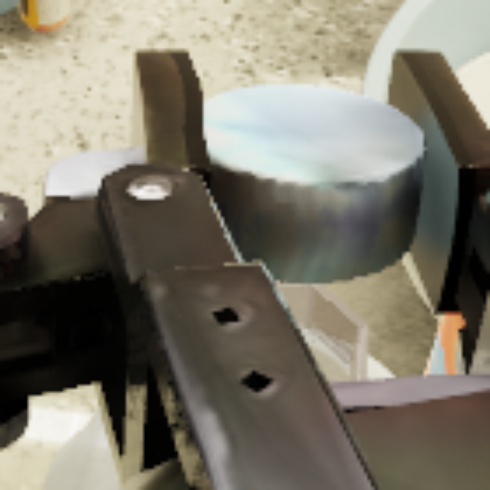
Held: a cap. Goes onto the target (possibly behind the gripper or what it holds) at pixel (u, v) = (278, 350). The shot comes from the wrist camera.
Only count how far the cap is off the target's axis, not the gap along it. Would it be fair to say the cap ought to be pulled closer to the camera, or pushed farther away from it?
pulled
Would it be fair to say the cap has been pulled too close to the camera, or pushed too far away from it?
pushed
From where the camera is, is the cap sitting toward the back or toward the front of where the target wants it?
back
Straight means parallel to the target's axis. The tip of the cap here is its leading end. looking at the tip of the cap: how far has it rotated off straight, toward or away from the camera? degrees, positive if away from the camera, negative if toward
-23°
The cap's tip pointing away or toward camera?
toward
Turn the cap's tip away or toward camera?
away
